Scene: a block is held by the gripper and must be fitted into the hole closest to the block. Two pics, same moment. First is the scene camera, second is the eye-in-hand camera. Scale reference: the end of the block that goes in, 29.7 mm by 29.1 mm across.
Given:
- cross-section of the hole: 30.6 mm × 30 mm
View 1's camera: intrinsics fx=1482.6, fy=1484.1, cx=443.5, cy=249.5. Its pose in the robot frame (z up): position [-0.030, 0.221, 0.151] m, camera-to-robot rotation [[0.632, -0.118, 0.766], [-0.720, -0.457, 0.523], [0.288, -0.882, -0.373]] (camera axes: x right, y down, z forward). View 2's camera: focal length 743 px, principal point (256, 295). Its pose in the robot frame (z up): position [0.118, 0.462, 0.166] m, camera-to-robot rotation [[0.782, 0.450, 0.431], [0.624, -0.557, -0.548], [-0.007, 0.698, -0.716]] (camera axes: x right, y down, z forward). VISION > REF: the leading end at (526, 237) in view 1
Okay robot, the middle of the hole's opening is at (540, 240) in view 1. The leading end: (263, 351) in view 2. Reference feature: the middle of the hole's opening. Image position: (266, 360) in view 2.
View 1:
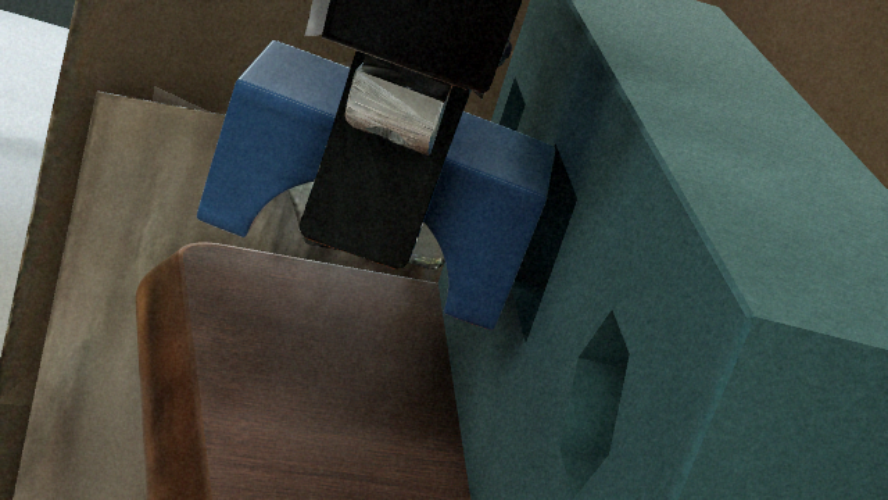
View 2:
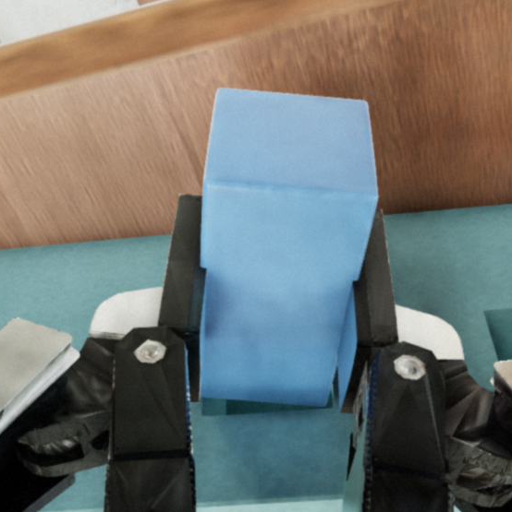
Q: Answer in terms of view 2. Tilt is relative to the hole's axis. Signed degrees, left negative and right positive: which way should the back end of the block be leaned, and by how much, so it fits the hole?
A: -11°
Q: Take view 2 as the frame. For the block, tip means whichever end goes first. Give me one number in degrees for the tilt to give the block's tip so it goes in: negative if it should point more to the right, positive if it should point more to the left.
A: -11°
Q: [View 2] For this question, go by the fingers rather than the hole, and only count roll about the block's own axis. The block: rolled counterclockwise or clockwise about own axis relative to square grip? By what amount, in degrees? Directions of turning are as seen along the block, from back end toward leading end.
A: clockwise, 1°
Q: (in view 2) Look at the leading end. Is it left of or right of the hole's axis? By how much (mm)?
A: 0 mm
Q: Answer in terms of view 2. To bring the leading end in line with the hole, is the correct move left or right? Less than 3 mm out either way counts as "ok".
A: ok
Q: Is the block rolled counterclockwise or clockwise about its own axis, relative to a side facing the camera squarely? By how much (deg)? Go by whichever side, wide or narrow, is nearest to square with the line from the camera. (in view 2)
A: counterclockwise, 3°
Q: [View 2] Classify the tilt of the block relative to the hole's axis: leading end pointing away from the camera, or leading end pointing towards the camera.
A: away
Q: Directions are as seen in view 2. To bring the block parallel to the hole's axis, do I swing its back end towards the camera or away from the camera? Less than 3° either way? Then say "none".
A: away
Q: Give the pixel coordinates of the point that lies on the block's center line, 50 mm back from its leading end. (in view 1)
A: (283, 147)
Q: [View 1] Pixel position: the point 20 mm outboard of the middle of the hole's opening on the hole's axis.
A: (442, 215)
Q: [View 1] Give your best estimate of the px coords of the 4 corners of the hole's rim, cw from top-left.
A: (555, 142), (577, 198), (525, 344), (508, 277)
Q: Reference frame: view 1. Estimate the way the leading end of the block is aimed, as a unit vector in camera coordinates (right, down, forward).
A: [0.94, 0.35, 0.02]
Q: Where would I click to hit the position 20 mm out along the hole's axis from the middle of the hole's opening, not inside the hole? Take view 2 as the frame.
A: (256, 300)
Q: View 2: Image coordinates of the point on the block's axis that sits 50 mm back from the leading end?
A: (285, 181)
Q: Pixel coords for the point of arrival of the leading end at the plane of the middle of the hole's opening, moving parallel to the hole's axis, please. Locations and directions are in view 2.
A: (265, 360)
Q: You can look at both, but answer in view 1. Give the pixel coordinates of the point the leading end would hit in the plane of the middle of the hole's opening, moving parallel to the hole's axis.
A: (541, 241)
